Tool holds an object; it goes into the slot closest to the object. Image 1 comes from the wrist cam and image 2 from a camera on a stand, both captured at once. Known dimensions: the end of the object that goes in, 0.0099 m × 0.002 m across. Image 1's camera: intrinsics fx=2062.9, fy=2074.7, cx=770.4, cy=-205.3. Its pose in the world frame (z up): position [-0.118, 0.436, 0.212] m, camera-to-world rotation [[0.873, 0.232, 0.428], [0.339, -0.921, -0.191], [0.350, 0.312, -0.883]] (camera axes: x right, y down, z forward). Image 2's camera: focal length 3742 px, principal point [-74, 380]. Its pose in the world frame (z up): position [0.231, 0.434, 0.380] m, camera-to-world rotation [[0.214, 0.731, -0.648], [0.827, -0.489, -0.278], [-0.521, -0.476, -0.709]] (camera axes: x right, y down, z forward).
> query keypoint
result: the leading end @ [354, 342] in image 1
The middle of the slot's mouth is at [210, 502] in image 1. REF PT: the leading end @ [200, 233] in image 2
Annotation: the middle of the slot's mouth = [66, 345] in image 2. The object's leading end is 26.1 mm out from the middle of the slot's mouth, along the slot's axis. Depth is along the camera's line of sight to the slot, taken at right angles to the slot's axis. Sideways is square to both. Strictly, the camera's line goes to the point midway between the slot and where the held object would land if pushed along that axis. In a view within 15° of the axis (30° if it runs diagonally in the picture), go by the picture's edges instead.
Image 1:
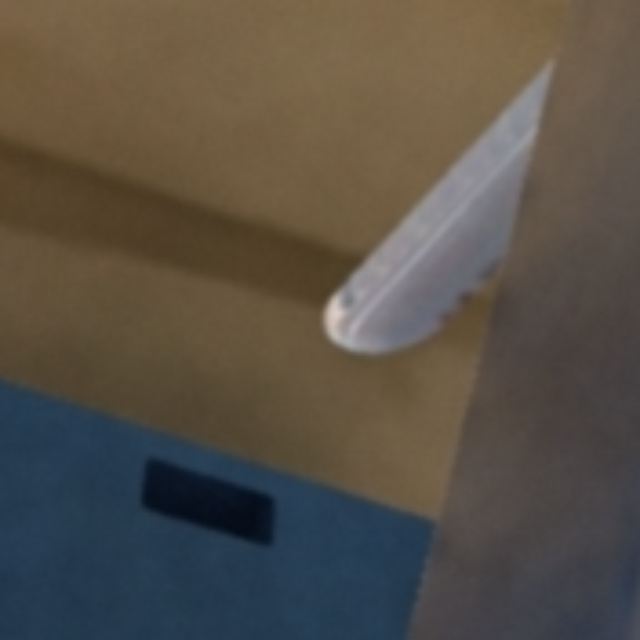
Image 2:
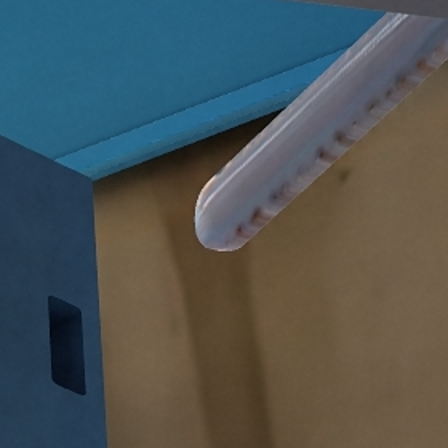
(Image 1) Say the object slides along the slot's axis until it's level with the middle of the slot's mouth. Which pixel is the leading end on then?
[198, 509]
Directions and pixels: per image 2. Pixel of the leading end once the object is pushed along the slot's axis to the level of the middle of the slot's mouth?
[59, 335]
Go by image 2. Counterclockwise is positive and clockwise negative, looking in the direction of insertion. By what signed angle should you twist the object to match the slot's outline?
-8.3°
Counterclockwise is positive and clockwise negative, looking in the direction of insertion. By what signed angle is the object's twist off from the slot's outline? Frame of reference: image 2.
+8.3°
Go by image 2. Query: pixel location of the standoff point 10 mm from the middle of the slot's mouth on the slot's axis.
[119, 307]
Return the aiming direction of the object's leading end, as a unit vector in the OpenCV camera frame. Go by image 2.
[-0.54, 0.52, 0.66]
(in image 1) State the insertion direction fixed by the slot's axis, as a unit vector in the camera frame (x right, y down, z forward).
[-0.62, 0.68, 0.39]
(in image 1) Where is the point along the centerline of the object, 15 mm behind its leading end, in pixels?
[445, 248]
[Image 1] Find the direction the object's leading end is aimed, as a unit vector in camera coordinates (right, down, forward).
[-0.60, 0.64, 0.48]
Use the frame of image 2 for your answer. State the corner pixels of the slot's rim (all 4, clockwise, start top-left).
[47, 293], [81, 308], [86, 397], [51, 382]
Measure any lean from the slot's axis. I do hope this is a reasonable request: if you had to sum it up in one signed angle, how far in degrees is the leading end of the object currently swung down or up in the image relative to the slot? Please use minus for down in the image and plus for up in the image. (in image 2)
-5.7°
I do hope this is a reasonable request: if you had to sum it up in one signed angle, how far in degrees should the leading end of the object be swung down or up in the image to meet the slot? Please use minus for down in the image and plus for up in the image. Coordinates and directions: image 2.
+5.7°
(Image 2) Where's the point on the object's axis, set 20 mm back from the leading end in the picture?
[303, 138]
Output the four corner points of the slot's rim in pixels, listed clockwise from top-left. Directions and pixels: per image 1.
[146, 456], [275, 497], [272, 548], [140, 507]
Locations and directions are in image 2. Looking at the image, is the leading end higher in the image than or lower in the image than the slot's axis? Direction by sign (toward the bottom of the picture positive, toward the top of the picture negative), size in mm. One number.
-2
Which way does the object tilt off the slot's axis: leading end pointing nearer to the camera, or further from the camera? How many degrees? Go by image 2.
1.8 degrees further
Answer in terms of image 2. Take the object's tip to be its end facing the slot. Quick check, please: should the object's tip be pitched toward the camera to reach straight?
Yes
